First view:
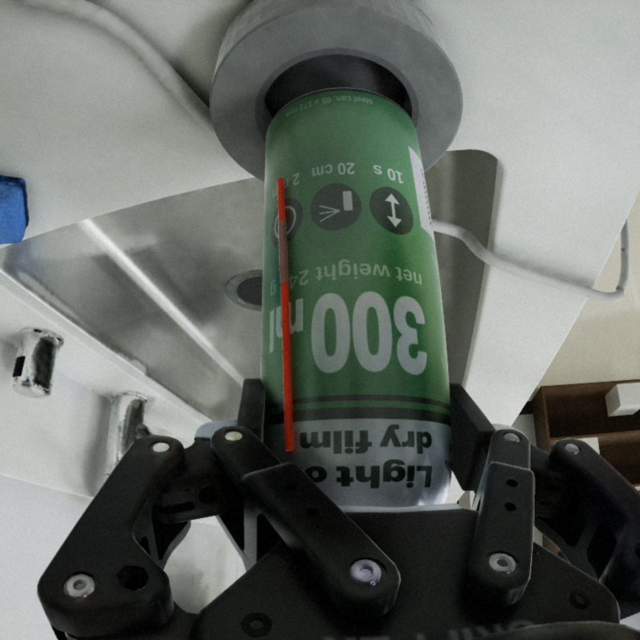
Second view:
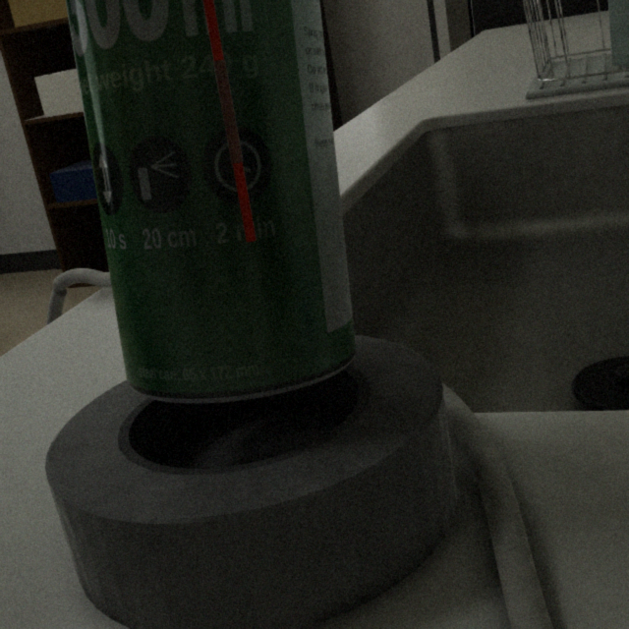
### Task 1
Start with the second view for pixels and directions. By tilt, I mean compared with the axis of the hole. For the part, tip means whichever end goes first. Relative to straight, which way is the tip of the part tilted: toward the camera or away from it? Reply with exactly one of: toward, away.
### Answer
toward
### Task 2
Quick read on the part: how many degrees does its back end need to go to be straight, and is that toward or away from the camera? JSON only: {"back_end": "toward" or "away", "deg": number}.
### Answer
{"back_end": "toward", "deg": 7}
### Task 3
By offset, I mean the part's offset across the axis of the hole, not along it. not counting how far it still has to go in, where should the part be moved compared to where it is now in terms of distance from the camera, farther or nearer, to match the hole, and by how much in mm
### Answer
nearer, 4.5 mm
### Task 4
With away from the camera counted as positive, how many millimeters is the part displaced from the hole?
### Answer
4.5 mm
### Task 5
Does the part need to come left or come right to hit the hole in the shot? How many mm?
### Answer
Left, 2.1 mm
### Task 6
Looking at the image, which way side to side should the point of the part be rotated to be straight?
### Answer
Right
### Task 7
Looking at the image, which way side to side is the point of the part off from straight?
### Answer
Left
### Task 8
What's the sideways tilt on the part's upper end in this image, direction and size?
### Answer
Right, 4°
